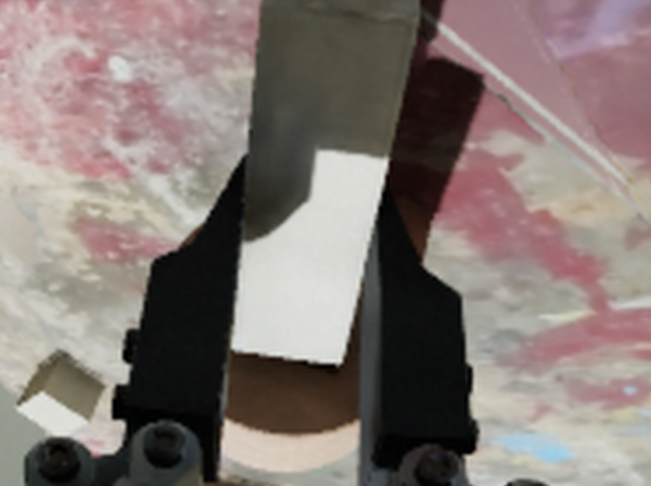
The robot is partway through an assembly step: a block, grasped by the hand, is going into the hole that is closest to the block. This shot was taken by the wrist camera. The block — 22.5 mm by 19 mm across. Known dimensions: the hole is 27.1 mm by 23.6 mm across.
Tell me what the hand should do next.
Swing the block's back end 15.9° towards the camera, pivoting on its leading end. Roll it 9.0° clockwise, as seen from its back end. Shift the block 4 mm away from the camera. Then slide it straight in.

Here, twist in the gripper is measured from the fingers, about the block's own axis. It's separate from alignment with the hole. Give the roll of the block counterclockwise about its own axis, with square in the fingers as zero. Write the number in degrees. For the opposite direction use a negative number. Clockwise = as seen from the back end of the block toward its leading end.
-2.7
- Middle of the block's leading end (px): (291, 321)
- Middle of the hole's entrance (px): (291, 309)
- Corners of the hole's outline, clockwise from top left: (247, 245), (364, 279), (338, 376), (214, 339)
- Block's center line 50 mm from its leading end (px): (318, 145)
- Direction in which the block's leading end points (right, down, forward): [-0.15, 0.79, 0.59]
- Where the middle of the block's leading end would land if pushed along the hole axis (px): (290, 328)
